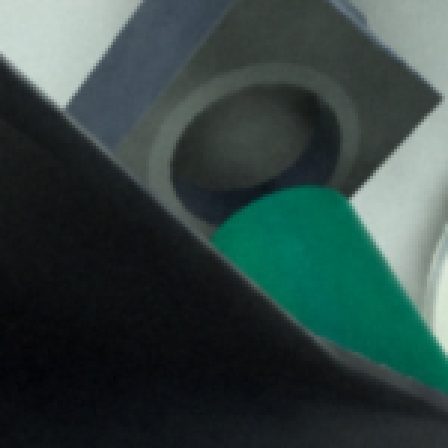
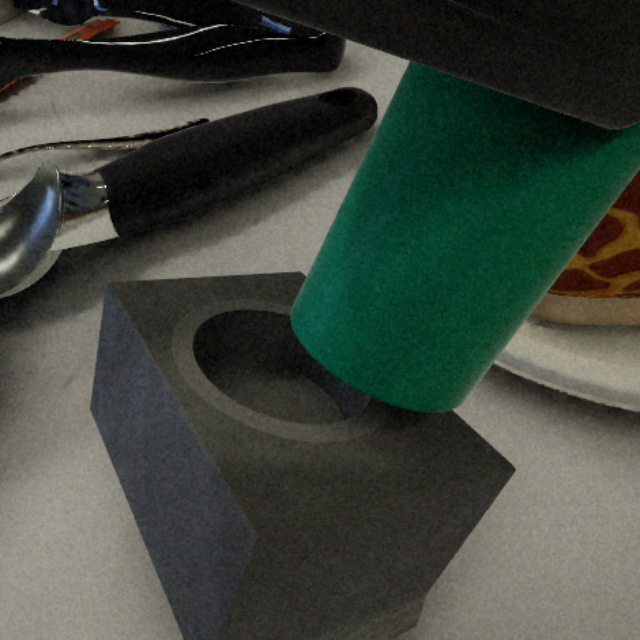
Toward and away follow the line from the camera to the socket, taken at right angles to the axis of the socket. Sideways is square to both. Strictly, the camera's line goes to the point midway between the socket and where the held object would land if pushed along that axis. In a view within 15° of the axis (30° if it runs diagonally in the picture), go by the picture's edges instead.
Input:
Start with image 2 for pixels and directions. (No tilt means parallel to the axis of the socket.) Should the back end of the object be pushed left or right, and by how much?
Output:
Left, 6°
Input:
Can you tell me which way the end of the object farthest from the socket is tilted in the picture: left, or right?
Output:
Right
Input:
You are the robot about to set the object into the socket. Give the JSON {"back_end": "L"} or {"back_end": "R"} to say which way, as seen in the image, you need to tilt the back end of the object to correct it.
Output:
{"back_end": "L"}
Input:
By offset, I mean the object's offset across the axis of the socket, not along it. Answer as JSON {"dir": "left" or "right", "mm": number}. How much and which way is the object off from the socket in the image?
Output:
{"dir": "right", "mm": 13}
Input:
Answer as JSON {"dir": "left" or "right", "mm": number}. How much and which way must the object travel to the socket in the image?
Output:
{"dir": "left", "mm": 13}
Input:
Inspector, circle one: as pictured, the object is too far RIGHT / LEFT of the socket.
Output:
Right
